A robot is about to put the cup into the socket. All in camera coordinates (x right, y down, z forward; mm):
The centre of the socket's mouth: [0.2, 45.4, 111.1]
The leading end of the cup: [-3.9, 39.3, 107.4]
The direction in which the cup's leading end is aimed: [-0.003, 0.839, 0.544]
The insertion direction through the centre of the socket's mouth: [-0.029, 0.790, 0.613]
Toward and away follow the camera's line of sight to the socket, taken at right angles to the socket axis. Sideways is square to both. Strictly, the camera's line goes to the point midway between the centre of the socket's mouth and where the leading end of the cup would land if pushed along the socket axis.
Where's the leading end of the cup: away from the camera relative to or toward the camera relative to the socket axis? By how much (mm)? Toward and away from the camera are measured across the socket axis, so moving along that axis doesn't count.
0.7 mm away
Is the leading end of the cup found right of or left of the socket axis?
left
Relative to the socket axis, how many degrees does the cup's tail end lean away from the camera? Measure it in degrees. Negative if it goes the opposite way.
5
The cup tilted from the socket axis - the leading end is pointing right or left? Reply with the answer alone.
right
